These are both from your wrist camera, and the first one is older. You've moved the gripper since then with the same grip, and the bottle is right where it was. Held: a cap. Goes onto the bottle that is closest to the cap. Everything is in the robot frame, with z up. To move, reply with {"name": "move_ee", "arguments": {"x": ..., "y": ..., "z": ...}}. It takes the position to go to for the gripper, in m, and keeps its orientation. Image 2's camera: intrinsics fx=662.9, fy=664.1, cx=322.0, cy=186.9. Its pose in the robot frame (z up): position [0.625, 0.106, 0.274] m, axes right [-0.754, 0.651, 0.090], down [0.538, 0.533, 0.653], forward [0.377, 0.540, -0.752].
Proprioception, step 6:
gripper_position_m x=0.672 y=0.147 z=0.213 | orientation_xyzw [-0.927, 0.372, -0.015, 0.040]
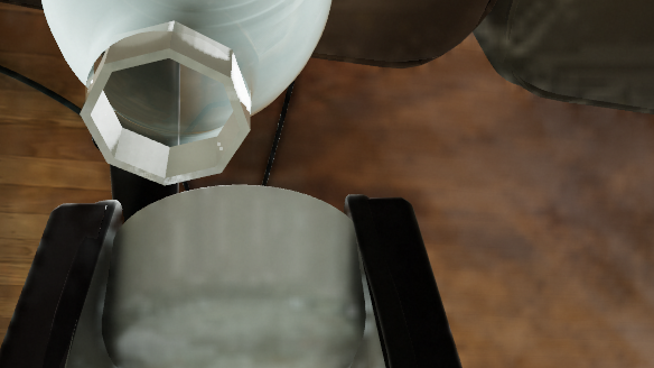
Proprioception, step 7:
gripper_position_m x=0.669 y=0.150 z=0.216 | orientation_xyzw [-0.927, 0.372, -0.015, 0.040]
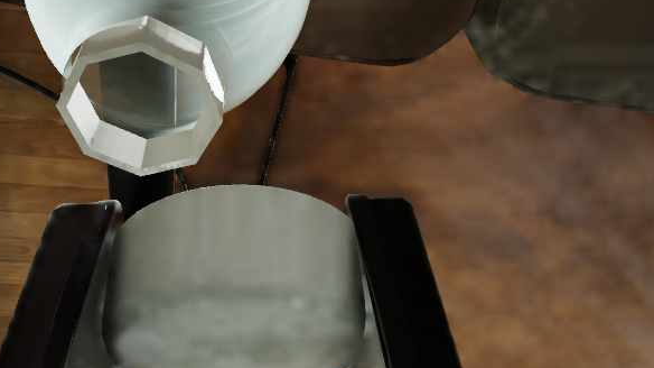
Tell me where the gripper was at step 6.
x=0.672 y=0.147 z=0.213
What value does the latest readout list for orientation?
[-0.927, 0.372, -0.015, 0.040]
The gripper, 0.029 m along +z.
{"name": "move_ee", "arguments": {"x": 0.669, "y": 0.150, "z": 0.245}}
